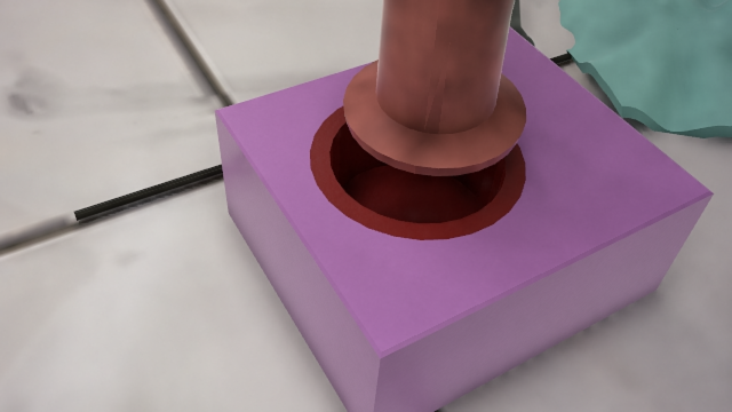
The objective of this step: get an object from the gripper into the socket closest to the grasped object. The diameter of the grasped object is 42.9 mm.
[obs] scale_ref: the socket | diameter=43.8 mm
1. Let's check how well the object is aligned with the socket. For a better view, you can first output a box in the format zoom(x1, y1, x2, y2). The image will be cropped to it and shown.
zoom(290, 0, 620, 330)
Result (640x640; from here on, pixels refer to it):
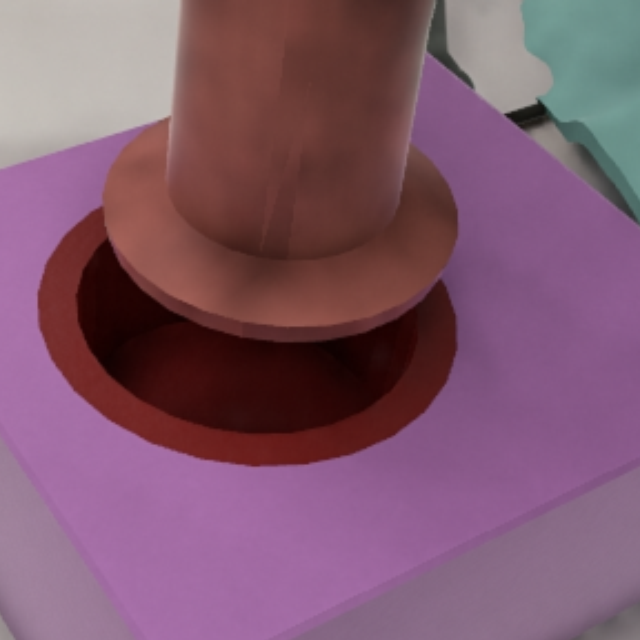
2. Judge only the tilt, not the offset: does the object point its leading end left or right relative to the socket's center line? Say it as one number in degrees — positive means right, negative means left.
1
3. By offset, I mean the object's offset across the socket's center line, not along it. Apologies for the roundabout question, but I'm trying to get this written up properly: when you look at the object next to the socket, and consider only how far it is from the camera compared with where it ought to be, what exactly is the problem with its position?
It's too far from the camera
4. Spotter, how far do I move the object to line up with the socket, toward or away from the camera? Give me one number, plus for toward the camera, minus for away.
+3 mm
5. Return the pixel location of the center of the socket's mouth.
[247, 305]
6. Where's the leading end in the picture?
[277, 221]
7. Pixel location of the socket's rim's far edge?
[264, 199]
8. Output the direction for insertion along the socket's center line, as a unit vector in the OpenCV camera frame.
[-0.05, 0.68, 0.73]
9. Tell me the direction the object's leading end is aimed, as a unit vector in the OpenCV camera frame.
[-0.03, 0.67, 0.74]
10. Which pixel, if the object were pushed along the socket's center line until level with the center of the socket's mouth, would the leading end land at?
[265, 294]
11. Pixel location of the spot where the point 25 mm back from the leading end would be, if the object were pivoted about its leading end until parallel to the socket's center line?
[305, 44]
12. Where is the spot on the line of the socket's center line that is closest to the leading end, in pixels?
[258, 232]
